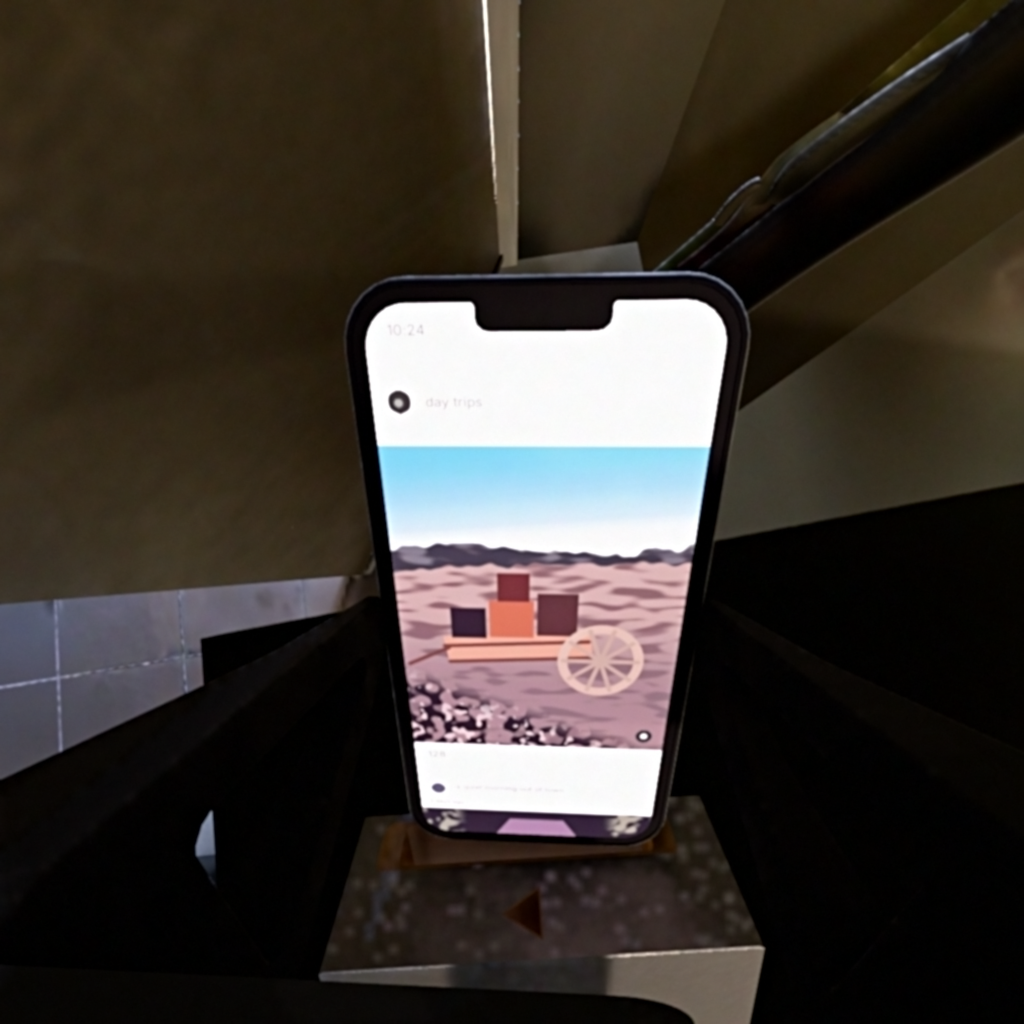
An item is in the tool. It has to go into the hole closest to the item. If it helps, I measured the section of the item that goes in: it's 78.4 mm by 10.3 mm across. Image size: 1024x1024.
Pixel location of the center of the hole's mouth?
[525, 837]

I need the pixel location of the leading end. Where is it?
[535, 829]

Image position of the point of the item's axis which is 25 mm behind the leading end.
[535, 774]

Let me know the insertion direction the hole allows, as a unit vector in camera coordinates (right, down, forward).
[0.07, 0.93, 0.35]

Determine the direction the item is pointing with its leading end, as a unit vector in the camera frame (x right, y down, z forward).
[0.01, 0.93, 0.38]

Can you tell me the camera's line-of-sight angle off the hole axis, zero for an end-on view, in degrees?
34

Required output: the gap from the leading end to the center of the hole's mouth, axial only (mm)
3.9

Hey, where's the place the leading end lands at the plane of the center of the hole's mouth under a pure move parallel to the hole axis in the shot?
[535, 837]

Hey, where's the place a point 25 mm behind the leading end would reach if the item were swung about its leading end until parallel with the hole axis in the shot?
[530, 772]

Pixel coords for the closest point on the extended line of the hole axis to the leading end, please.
[524, 828]

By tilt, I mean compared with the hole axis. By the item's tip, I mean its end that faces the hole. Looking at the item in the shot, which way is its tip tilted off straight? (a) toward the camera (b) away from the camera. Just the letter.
b

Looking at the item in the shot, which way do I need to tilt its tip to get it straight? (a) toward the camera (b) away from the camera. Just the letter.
a

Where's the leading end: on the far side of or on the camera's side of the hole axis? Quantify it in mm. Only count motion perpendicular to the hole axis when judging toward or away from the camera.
0.5 mm to the camera's side

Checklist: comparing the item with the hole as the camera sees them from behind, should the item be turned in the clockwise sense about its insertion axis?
No

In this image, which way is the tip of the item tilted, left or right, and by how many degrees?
Left, 4 degrees

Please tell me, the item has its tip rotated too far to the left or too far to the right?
Too far to the left.

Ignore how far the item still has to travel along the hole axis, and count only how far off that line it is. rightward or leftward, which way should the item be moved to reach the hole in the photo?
leftward

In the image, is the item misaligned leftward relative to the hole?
No
